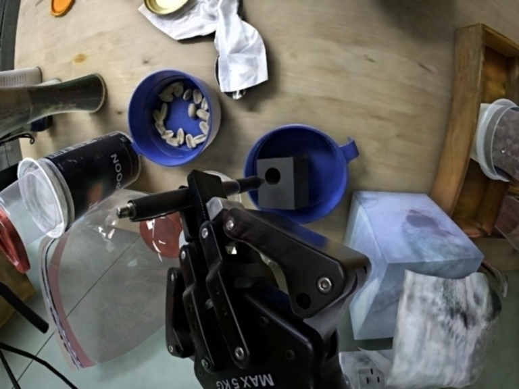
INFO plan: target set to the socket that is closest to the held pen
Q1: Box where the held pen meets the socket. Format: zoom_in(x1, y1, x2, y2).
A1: zoom_in(210, 130, 310, 230)
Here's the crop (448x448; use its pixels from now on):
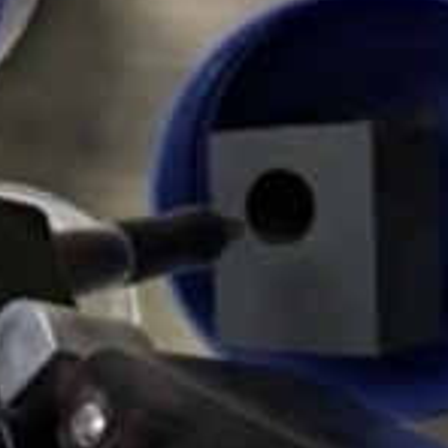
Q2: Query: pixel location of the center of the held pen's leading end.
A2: (239, 228)
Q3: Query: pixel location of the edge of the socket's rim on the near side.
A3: (314, 205)
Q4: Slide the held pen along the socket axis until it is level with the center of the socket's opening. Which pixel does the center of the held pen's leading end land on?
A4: (283, 224)
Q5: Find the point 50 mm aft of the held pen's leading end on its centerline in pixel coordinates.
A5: (91, 259)
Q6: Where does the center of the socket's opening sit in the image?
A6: (279, 207)
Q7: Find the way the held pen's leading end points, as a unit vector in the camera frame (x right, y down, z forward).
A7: [0.49, -0.15, 0.86]
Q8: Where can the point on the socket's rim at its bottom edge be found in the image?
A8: (281, 247)
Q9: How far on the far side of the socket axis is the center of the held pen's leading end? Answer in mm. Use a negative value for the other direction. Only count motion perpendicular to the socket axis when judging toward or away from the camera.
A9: -0.8
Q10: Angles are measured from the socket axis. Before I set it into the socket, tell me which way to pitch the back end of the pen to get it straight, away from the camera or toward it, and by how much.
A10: Away from the camera by 3°
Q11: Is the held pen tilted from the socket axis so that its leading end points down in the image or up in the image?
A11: up
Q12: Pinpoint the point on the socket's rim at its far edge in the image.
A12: (245, 210)
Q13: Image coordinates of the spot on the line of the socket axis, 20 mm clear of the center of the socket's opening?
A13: (229, 210)
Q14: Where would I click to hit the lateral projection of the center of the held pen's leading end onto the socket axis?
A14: (234, 210)
